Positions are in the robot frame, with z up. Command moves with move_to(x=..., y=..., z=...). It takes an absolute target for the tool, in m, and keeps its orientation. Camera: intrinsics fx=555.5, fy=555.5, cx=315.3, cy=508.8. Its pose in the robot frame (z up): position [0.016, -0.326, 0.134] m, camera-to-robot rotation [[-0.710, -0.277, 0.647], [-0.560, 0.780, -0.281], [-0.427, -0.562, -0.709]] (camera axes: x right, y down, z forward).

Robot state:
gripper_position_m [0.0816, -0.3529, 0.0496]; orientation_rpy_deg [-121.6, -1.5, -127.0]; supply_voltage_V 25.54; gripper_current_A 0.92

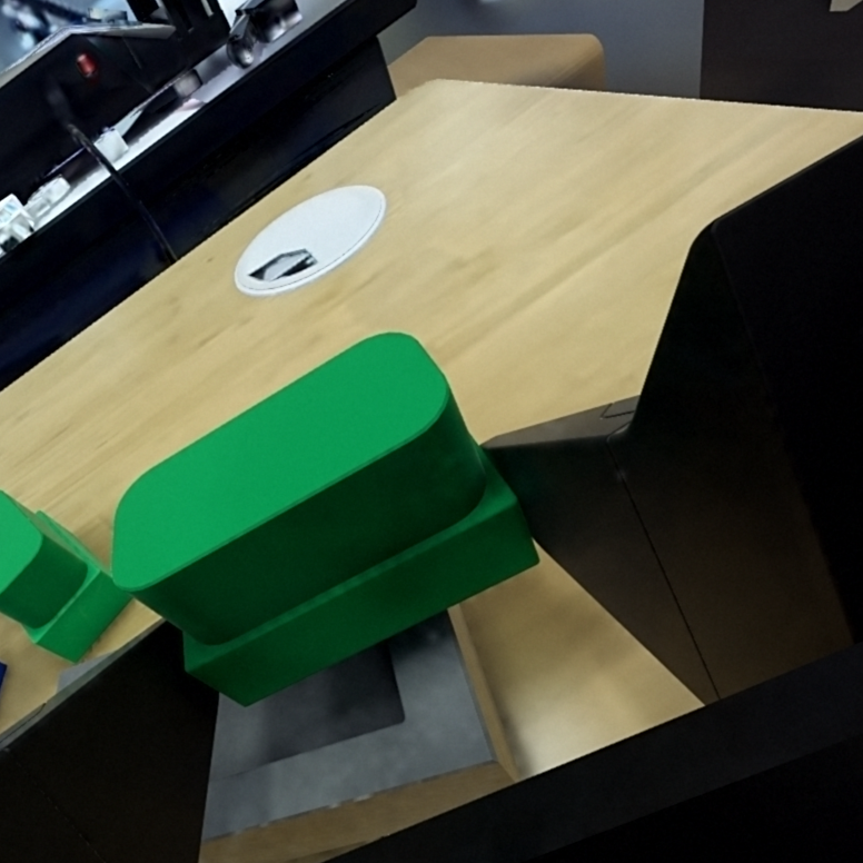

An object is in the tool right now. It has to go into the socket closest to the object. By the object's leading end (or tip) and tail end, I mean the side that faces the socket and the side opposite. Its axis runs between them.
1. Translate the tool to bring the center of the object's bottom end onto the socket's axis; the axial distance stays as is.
move_to(x=0.0950, y=-0.3217, z=0.0496)

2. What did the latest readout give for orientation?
[-121.6, -1.5, -127.0]

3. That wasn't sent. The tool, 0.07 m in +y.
move_to(x=0.0816, y=-0.2829, z=0.0496)
